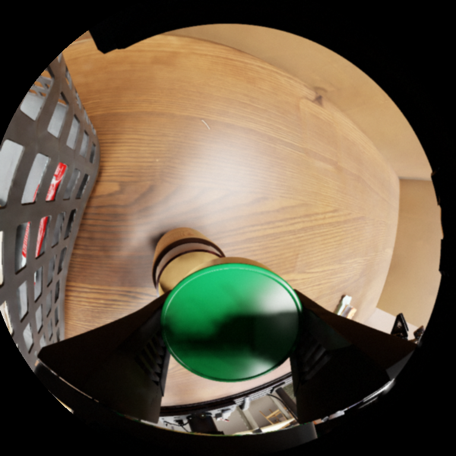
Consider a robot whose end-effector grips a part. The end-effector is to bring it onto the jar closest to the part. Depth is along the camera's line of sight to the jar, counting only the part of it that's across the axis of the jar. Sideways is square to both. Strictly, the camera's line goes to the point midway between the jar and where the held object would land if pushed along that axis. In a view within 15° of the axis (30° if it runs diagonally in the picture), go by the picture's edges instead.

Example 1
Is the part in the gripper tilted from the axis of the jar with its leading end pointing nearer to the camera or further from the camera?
Further

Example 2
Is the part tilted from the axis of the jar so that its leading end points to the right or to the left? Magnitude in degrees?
14 degrees right

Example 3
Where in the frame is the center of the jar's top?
(197, 288)

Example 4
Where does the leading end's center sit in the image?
(231, 316)

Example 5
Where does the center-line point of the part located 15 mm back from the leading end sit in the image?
(232, 329)

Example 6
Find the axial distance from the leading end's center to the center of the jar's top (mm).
38

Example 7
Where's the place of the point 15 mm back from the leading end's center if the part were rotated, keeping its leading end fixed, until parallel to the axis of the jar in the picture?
(243, 333)

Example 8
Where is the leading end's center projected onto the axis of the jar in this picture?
(212, 320)

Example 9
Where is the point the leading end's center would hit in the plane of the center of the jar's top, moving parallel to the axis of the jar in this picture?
(211, 286)
